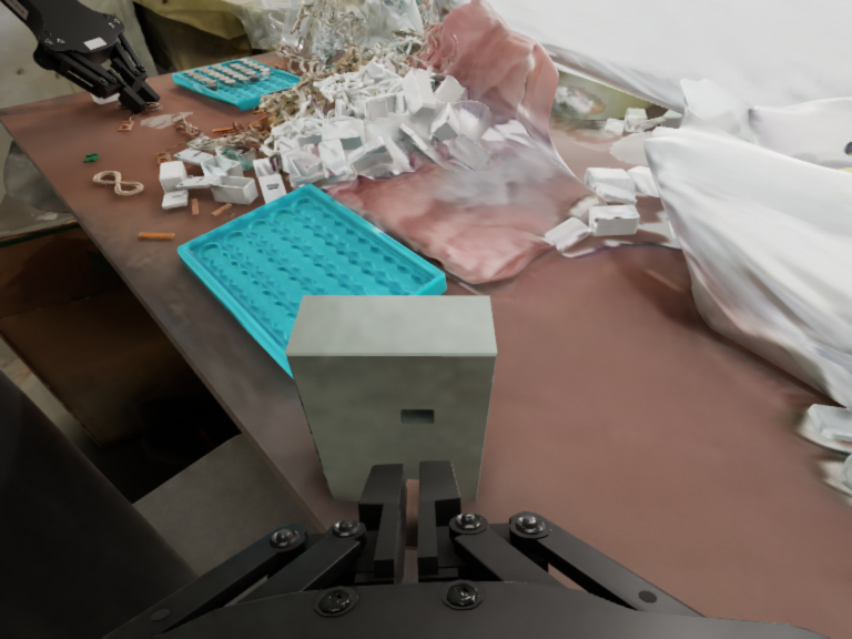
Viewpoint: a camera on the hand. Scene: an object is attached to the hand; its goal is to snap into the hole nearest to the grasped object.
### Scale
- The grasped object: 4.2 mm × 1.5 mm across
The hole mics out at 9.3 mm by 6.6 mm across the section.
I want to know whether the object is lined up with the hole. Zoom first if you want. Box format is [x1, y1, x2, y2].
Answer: [300, 350, 560, 610]
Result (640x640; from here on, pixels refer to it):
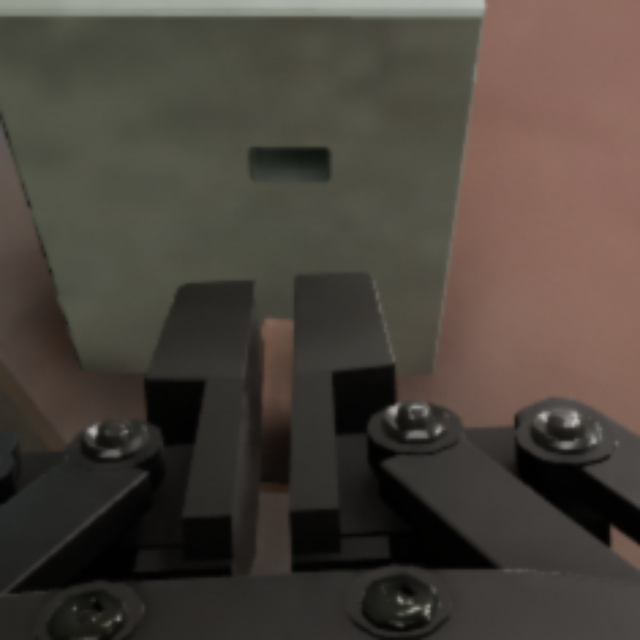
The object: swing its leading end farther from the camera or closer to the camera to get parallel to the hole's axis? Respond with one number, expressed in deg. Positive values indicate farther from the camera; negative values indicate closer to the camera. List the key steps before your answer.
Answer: If it were straight, the object would be seen about 62° from end-on
It's seen about 40° from end-on
Its tail end leans 62 - 40 = 22° closer to the camera, so its leading end points farther from the camera
Final answer: -22
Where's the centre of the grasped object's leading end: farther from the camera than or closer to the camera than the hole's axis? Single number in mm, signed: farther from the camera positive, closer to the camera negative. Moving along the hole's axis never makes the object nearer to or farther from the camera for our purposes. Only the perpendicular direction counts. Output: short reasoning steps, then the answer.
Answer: Leading end at (282,323), hole at (289,164)
Gap along the axis ≈ 15.2 mm
Pushed straight in, it lands at (286,201)
Its miss has a component of 36.8 px farther from the camera
Scale that way ≈ 5.01 px/mm
Offset = 36.8 / 5.01 = 7.3 mm
Final answer: +7.3
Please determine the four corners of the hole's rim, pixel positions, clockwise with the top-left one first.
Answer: (247,147), (330,147), (330,181), (249,181)
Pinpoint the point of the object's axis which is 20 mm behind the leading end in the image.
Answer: (279,474)
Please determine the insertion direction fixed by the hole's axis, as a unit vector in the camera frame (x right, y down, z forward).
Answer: [0.01, -0.68, 0.73]
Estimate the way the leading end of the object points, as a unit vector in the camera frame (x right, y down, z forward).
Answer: [-0.01, -0.35, 0.93]
